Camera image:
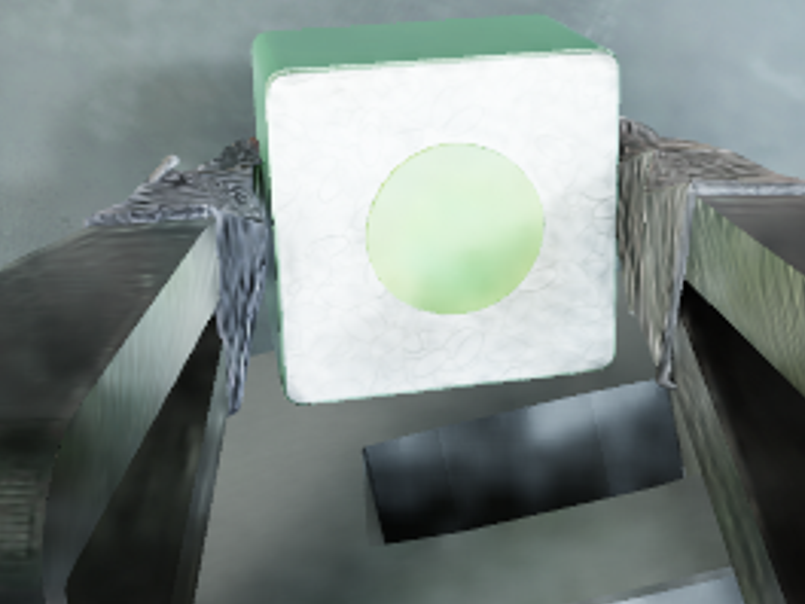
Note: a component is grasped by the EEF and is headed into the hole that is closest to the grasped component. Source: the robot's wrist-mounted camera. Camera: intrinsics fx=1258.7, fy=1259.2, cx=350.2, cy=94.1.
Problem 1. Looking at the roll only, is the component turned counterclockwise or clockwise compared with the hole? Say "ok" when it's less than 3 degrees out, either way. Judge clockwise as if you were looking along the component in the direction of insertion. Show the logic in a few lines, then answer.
Across its leading end, its midline runs from [275, 364] to [583, 330]
Matched to the hole, that would run from [274, 356] to [588, 337]
So it's rolled about 6° counterclockwise
Answer: counterclockwise
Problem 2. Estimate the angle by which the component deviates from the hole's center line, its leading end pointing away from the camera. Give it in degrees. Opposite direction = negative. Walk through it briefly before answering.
If it were straight, the component would be seen about 68° from end-on
It's seen about 64° from end-on
Its tail end leans 68 - 64 = 4° closer to the camera, so its leading end points farther from the camera
Answer: 4
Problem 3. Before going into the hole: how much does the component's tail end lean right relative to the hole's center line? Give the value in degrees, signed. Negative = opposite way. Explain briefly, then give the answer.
Leading end at [432, 346]
30 mm back along its center line: [425, 100]
If it were straight, that would be at [376, 102]
The difference has a component of 48.3 px right
At about 8.86 px/mm, that's 48.3 / 8.86 = 5.5 mm
Its tail end leans asin(5.5 / 30) = 11° that way, so its leading end points left
Answer: 11
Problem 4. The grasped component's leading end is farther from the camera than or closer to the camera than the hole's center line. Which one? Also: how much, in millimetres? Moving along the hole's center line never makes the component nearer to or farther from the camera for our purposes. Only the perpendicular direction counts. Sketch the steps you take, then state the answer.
Leading end at [432, 346], hole at [531, 456]
Gap along the axis ≈ 14.5 mm
Pushed straight in, it lands at [457, 459]
Its miss has a component of 12.3 px farther from the camera
Scale that way ≈ 3.98 px/mm
Offset = 12.3 / 3.98 = 3.1 mm
Answer: 3.1 mm farther
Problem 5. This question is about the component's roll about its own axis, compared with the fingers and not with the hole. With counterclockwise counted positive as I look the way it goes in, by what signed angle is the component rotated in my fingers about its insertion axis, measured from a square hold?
10°
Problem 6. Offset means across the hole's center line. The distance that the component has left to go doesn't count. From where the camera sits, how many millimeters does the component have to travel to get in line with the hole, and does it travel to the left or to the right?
8.6 mm, to the right
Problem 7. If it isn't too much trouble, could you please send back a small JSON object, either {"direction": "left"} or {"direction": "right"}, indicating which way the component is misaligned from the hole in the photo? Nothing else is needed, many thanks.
{"direction": "left"}
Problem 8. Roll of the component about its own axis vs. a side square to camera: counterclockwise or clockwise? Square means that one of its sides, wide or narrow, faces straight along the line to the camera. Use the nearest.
counterclockwise
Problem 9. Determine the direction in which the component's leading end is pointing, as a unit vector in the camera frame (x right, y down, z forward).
[0.04, 0.97, 0.25]
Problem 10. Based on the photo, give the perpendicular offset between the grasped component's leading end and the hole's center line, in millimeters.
9.2
